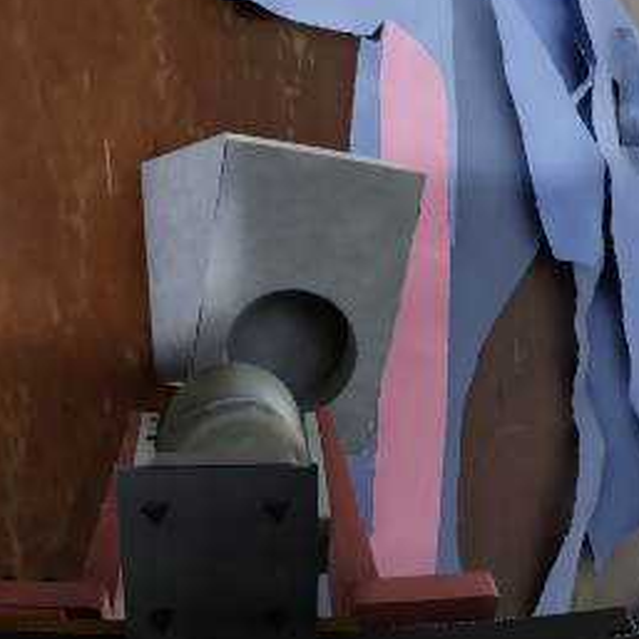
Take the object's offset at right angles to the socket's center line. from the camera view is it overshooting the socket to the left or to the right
to the left
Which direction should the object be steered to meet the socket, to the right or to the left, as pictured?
It should be steered to the right.
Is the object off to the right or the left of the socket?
It's off to the left.
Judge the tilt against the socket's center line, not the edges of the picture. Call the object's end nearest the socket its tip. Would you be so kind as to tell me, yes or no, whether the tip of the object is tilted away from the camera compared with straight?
Yes
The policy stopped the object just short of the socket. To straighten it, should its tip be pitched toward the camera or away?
Its tip should be pitched toward the camera.
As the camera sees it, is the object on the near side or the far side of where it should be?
the far side
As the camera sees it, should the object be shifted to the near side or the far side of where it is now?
the near side
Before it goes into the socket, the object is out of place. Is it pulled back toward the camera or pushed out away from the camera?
Pushed out
